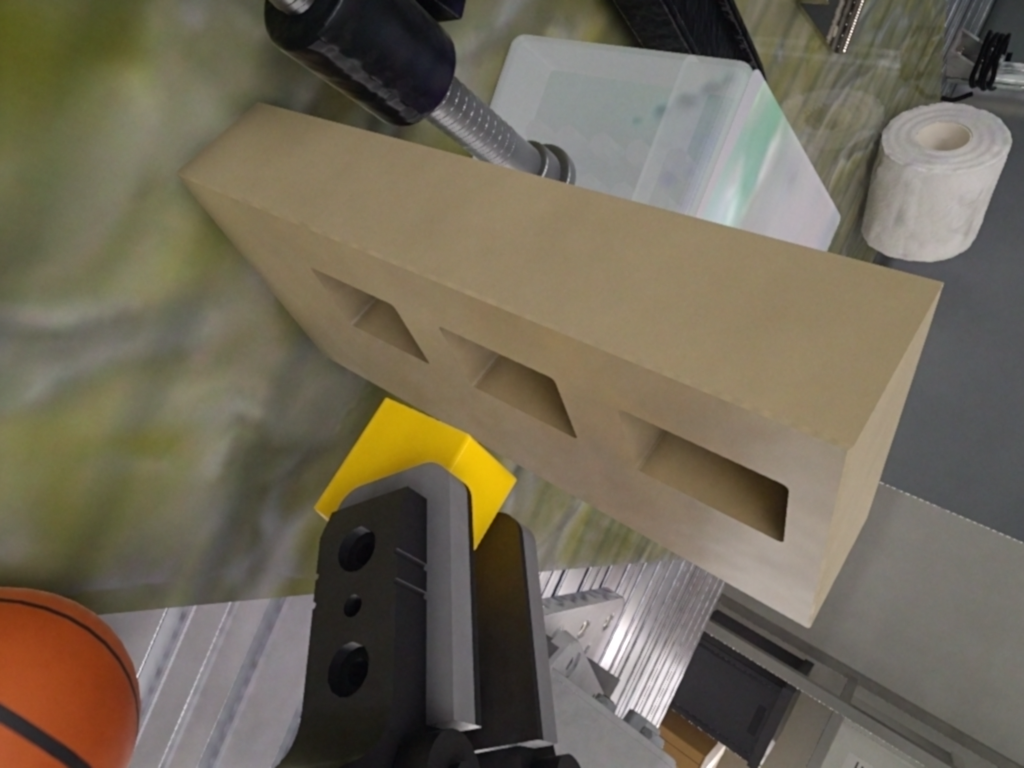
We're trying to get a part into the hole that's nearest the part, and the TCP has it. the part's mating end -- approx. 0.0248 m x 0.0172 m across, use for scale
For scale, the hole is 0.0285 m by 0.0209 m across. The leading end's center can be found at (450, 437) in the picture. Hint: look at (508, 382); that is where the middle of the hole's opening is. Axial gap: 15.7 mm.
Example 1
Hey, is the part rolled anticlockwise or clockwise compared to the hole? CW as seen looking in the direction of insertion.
anticlockwise
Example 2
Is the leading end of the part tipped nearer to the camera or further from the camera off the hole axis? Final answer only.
nearer
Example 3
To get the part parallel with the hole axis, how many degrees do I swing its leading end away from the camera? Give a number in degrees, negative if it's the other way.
+4
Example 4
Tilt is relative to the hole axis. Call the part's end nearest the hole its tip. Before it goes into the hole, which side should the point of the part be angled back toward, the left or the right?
It should be angled back toward the right.
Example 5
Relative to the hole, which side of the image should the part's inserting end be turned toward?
Right
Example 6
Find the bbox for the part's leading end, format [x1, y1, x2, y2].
[383, 396, 519, 479]
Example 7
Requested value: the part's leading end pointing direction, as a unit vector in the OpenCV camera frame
[0.52, -0.81, 0.26]
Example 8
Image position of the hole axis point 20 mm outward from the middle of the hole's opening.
(444, 462)
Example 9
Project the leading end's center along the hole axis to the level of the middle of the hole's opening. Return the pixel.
(500, 375)
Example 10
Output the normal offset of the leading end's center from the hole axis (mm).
2.1 mm
